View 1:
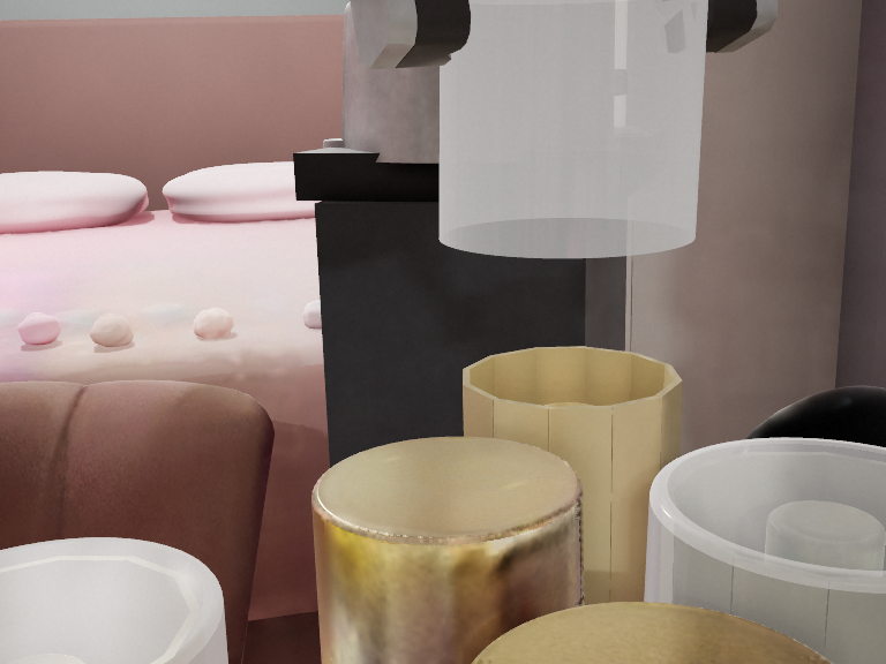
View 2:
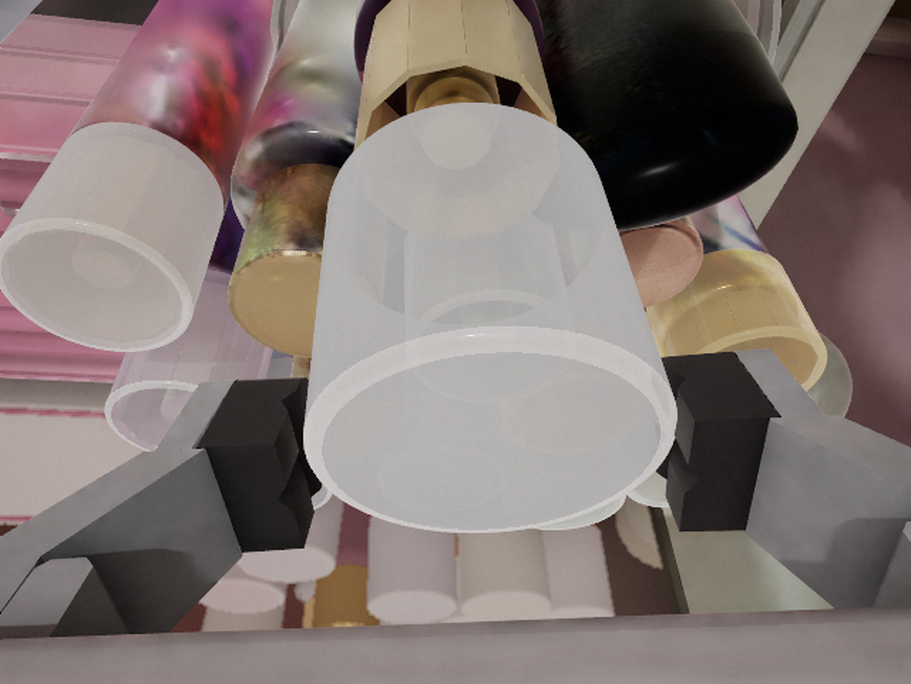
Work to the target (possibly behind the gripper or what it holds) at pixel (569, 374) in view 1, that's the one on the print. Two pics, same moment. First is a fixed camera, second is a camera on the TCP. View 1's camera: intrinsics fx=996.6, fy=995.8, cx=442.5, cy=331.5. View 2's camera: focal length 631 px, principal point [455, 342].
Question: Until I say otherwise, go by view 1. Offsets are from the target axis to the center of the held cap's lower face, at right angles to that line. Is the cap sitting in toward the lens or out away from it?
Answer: out

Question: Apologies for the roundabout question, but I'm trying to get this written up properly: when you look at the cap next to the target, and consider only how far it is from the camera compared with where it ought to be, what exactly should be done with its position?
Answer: Move it closer to the camera

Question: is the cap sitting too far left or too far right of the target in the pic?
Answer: too far left
